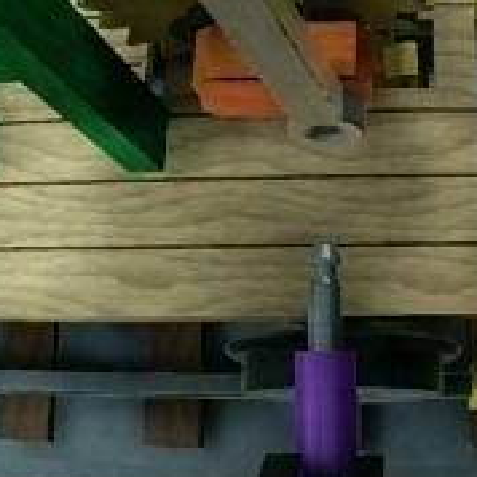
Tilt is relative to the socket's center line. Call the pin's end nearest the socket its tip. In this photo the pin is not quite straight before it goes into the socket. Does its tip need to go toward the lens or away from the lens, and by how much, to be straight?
Away from the lens, 5°
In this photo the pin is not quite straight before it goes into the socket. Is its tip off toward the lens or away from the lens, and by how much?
Toward the lens, 5°
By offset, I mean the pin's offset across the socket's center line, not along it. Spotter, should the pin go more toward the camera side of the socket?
Yes
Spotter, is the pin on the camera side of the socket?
No
